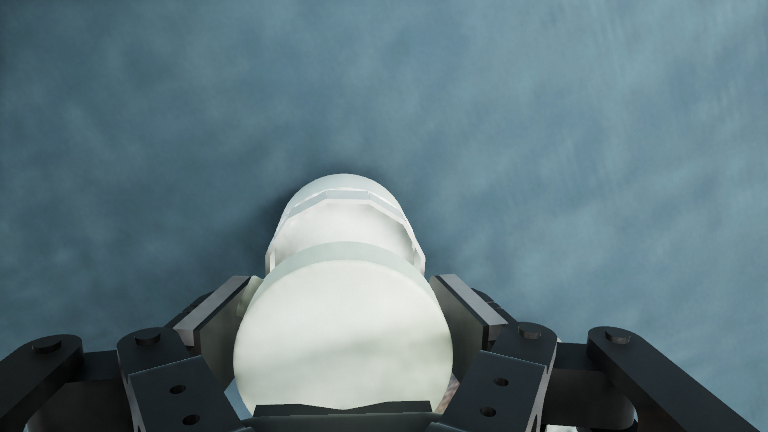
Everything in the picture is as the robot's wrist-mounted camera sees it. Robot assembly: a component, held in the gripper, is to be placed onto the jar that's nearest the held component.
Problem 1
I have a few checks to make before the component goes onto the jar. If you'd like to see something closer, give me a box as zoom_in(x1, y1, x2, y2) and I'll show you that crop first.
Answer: zoom_in(100, 22, 510, 432)
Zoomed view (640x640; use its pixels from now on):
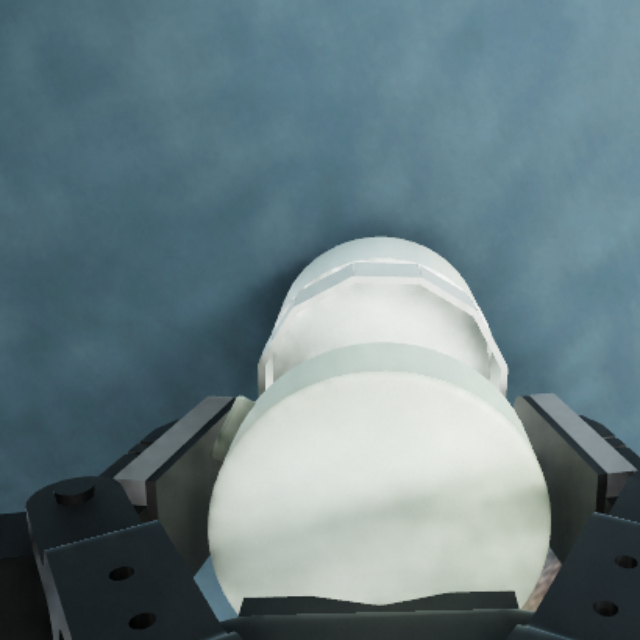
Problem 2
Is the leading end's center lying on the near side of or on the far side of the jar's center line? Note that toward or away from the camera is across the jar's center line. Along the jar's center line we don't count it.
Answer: far side
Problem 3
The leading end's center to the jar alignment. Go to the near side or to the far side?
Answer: near side
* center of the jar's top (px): (384, 397)
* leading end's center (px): (382, 486)
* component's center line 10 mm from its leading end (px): (382, 515)
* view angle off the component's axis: 27.9 degrees
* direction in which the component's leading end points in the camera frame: [-0.07, -0.25, 0.96]
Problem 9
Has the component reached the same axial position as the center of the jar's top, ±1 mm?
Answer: no
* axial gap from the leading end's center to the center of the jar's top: 25.2 mm
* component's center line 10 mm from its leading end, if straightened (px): (383, 516)
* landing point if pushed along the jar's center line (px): (380, 427)
